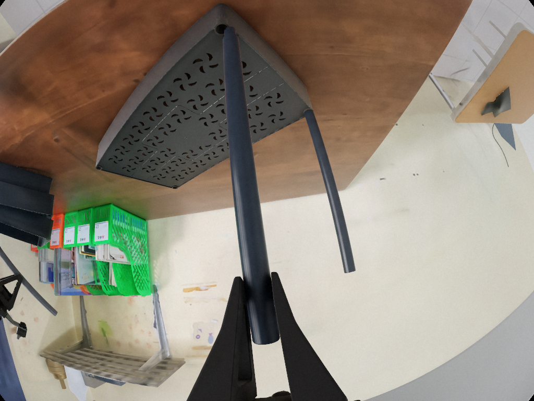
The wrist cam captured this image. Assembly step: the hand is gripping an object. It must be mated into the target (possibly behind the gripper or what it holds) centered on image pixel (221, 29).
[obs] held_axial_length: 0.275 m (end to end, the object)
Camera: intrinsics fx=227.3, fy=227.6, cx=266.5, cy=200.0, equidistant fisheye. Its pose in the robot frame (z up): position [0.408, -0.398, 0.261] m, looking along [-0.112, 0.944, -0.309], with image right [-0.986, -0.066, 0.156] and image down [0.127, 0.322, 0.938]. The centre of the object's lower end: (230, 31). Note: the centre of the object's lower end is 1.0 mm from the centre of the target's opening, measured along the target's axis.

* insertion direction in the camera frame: [-0.16, -0.94, 0.31]
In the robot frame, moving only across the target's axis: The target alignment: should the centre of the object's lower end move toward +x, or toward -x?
+x
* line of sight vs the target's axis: 28 deg
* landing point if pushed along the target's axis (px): (230, 30)
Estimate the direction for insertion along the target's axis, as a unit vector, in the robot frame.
[0.00, 0.00, -1.00]
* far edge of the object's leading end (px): (230, 35)
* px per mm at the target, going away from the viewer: 0.8
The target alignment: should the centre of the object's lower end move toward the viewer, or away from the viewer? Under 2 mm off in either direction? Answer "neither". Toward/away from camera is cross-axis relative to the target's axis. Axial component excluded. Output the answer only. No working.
toward
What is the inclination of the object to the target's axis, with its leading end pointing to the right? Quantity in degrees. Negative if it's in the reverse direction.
+1
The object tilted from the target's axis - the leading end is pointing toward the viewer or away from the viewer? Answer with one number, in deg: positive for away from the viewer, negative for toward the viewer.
-1
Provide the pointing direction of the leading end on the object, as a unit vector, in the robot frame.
[-0.01, -0.02, -1.00]
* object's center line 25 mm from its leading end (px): (230, 42)
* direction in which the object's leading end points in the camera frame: [-0.14, -0.95, 0.29]
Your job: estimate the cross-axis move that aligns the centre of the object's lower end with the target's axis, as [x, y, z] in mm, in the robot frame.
[8.6, -3.3, 0.0]
